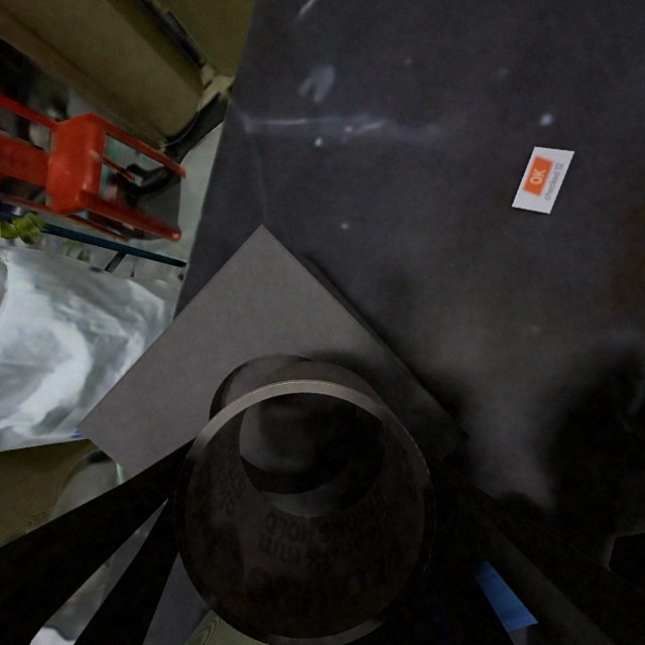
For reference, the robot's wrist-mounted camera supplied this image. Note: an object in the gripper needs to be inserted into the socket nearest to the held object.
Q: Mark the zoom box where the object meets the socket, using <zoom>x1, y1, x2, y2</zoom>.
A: <zoom>110, 255, 500, 645</zoom>
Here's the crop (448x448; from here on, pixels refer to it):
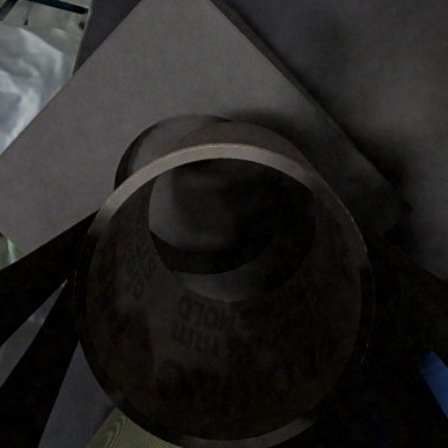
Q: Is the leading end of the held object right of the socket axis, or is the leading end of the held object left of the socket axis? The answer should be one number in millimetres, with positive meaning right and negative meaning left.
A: 17.2
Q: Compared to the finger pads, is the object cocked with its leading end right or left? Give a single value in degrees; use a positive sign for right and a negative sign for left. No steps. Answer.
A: 2.4
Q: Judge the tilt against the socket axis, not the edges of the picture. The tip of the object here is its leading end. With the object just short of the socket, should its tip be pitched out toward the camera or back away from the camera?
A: Out toward the camera
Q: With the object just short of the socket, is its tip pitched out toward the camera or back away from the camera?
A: Back away from the camera
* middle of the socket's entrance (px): (198, 197)
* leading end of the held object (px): (232, 214)
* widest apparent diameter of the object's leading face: 189 px
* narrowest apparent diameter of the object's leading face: 184 px
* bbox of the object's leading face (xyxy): [140, 121, 325, 310]
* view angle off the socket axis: 33.2 degrees
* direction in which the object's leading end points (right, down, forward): [0.01, 0.04, 1.00]
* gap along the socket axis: 10.1 mm
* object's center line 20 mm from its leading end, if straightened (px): (228, 248)
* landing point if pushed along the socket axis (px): (233, 201)
